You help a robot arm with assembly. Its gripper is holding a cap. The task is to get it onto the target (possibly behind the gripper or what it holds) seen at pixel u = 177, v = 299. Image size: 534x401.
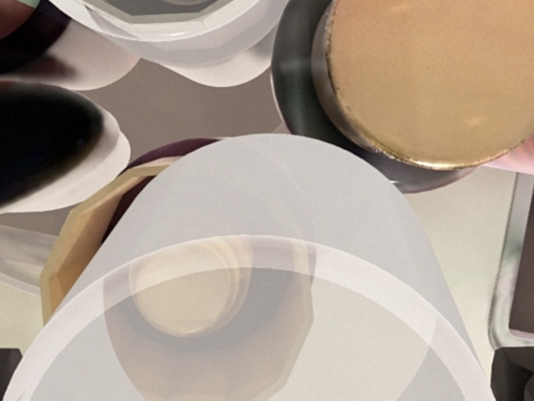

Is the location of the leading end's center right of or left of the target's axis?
Right
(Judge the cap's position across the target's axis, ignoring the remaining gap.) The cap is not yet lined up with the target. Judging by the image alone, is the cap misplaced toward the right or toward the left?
Toward the right
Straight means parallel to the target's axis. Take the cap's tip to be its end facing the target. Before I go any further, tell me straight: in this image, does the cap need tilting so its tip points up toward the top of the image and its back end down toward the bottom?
No
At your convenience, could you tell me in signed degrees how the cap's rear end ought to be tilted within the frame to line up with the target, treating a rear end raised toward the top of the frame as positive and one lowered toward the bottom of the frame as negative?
+11°
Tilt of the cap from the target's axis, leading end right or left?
Right
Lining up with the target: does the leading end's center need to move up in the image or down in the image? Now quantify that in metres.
0.0021 m down
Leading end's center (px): (271, 297)
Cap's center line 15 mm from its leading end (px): (267, 343)
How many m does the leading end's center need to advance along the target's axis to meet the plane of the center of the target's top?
Can't tell exactly when looking along the axis: roughly 0.0000 to 0.0120 m. A look from the side would settle it.
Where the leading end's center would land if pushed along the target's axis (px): (270, 284)
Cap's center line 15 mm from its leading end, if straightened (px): (272, 321)
